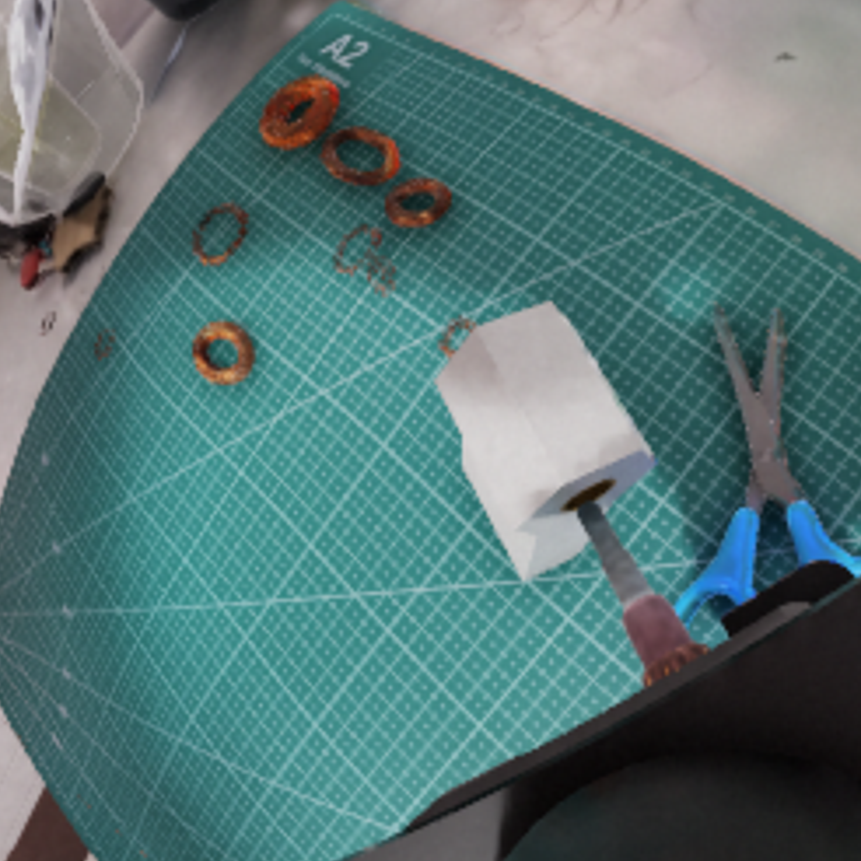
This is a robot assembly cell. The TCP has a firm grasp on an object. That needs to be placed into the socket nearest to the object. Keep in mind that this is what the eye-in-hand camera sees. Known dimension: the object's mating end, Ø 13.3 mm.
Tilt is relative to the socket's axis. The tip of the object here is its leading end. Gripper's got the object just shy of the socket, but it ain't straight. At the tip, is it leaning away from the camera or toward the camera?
Away
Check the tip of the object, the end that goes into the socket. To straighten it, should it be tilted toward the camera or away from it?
Toward the camera
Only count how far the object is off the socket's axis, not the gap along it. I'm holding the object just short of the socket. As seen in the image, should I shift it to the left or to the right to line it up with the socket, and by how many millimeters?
To the right, 2 mm
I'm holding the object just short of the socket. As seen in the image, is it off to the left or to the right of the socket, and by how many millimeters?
To the left, 2 mm
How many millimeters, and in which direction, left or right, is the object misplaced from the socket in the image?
2 mm, left
